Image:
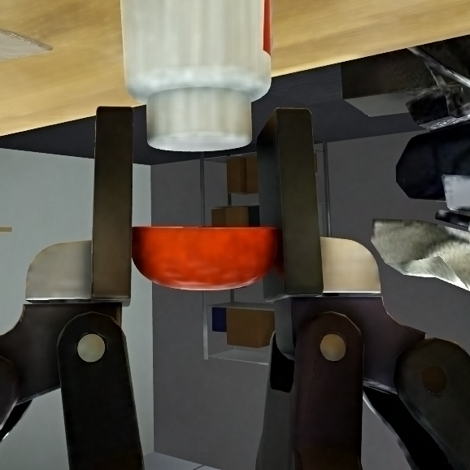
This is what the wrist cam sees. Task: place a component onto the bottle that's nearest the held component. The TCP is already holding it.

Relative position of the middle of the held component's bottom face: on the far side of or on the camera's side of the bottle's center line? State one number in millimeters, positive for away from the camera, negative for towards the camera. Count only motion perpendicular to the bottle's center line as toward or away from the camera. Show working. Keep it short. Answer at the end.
Leading end at [203, 226], bottle at [199, 144]
Gap along the axis ≈ 17.2 mm
Pushed straight on, it lands at [201, 142]
Its miss has a component of 2.1 px towards the camera
Scale that way ≈ 0.75 px/mm
Offset = 2.1 / 0.75 = 2.8 mm
So: -2.8
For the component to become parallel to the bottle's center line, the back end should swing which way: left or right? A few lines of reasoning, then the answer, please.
Leading end at [203, 226]
10 mm back along its center line: [203, 277]
If it were straight, that would be at [204, 277]
The difference has a component of 1.3 px left
At about 5.02 px/mm, that's 1.3 / 5.02 = 0.3 mm
Its back end leans asin(0.3 / 10) = 2° that way, so its leading end points right
So: Right
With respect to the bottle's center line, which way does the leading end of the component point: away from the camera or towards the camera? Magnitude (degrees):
Towards, 2°
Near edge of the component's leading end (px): [203, 227]
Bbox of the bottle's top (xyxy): [147, 135, 252, 152]
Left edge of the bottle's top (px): [146, 145]
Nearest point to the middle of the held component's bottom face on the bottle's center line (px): [201, 227]
